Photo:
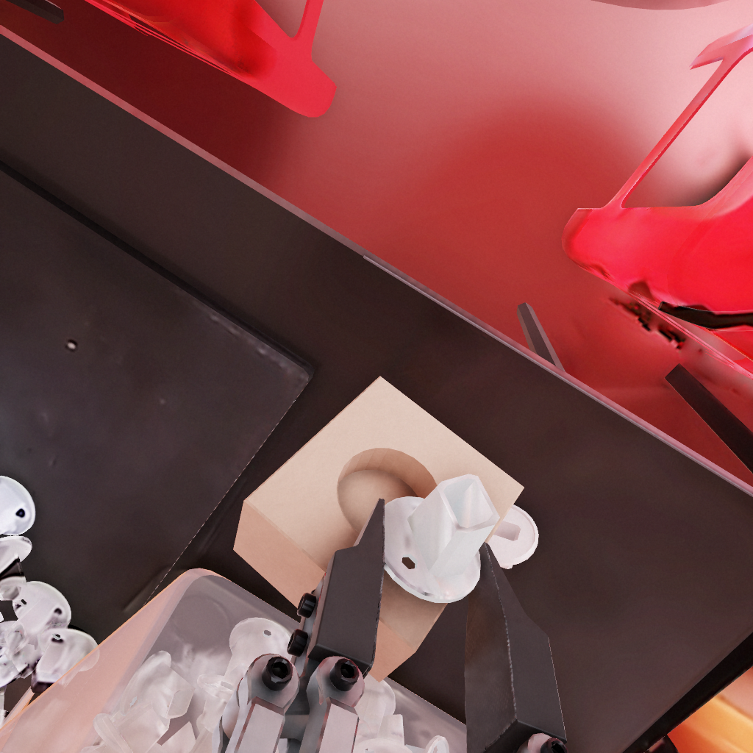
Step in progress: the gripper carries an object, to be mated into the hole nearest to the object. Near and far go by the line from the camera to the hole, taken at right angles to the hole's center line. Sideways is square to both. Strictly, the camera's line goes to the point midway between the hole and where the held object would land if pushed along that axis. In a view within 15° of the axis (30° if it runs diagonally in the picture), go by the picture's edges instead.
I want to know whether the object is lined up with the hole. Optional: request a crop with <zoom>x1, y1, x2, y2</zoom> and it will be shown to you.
<zoom>250, 353, 650, 753</zoom>
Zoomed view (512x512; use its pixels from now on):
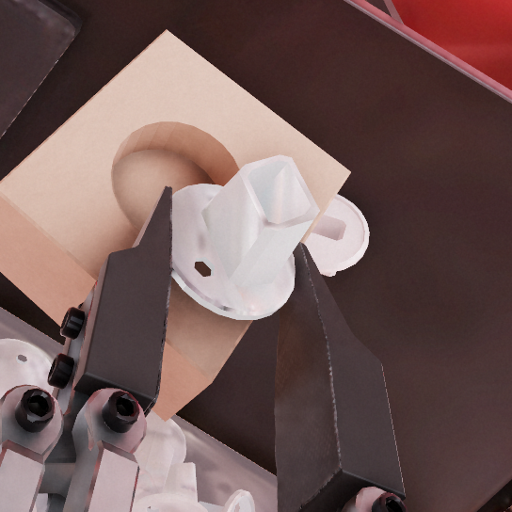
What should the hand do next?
Swing the object's tail end 15 deg closer to the camera, pivoting on its leading end. Shift the object 17.9 mm left and 12.3 mm farther from the camera. Then slide it straight in.
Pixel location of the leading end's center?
[224, 250]
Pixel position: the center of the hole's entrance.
[179, 181]
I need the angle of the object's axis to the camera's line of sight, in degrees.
45
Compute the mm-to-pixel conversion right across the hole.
4.1
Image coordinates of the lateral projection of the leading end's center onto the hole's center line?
[188, 166]
